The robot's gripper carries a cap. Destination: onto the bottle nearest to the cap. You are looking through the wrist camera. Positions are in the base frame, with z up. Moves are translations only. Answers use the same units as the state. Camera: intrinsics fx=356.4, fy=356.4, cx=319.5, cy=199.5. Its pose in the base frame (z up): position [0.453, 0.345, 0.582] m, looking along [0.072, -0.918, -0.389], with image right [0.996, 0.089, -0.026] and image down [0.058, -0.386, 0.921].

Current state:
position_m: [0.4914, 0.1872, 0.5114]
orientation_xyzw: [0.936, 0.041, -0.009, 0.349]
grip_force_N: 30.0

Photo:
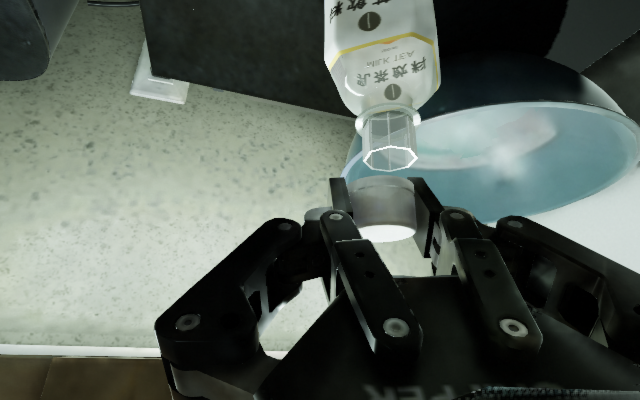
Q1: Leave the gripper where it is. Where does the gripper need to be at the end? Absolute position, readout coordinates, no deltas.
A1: [0.4914, 0.1872, 0.5114]
